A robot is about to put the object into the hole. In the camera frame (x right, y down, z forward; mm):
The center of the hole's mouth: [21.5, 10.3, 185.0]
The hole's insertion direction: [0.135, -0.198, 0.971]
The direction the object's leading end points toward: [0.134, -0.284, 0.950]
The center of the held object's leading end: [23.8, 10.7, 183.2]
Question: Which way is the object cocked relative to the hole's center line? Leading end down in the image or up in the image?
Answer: up

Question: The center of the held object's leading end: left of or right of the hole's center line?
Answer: right

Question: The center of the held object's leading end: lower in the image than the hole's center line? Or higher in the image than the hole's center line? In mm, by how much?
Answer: lower, 0.1 mm
